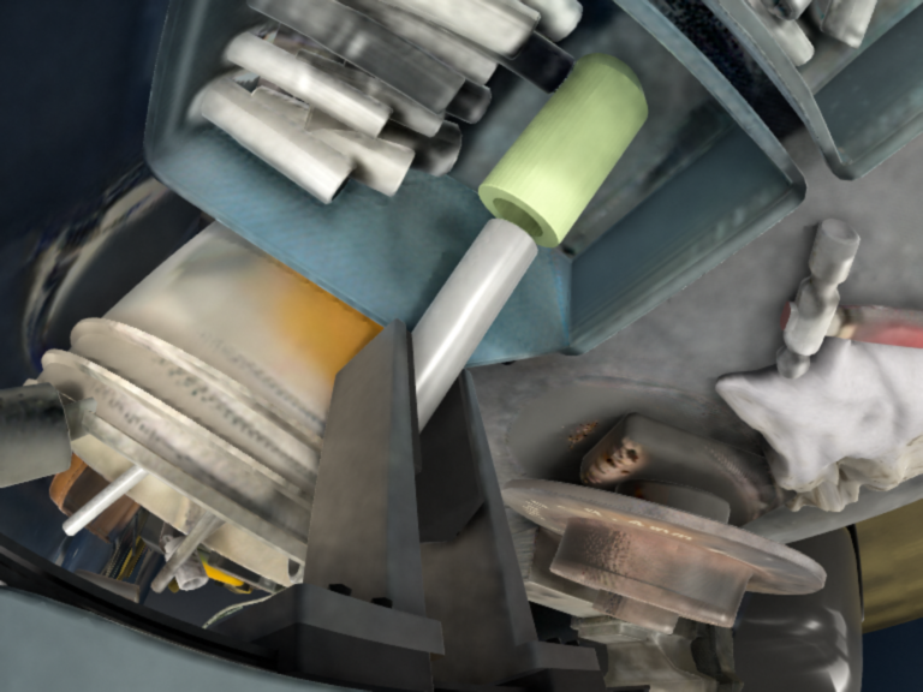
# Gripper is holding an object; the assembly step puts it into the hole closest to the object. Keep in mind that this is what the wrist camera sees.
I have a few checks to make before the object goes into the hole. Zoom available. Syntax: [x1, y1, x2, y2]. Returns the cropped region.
[370, 130, 630, 390]
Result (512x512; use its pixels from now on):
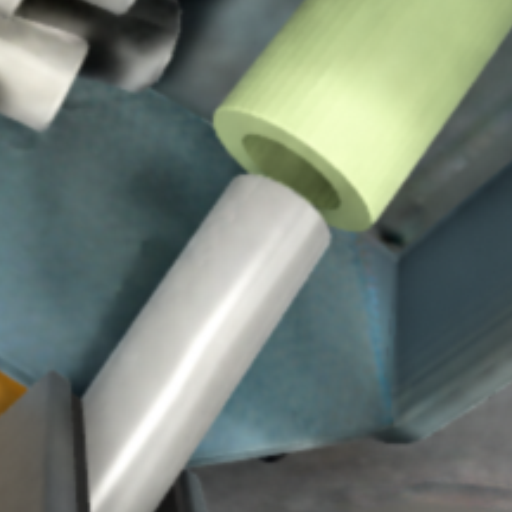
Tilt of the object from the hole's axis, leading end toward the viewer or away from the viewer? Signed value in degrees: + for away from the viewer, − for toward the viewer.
+6
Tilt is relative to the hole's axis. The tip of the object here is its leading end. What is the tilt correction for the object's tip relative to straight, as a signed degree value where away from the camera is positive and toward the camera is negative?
-6°
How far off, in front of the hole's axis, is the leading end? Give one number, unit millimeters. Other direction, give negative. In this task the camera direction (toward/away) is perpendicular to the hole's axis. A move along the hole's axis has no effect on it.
+1.7
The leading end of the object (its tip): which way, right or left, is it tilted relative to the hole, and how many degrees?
Left, 2°
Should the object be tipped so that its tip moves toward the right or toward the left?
Its tip should move toward the right.
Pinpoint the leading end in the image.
(283, 207)
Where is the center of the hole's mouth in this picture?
(290, 172)
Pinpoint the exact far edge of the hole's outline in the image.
(281, 186)
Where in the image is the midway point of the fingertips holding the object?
(65, 482)
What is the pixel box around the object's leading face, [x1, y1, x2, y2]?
[234, 170, 333, 243]
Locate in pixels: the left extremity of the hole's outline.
(242, 137)
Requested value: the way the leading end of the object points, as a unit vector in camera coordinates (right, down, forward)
[0.54, -0.83, 0.13]
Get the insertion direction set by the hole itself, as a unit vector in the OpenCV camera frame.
[0.58, -0.81, 0.03]
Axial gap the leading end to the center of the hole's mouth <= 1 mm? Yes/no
No
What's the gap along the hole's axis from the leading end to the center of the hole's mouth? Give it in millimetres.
6.3 mm
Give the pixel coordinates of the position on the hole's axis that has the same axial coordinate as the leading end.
(269, 201)
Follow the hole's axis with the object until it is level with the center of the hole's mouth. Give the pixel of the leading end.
(304, 178)
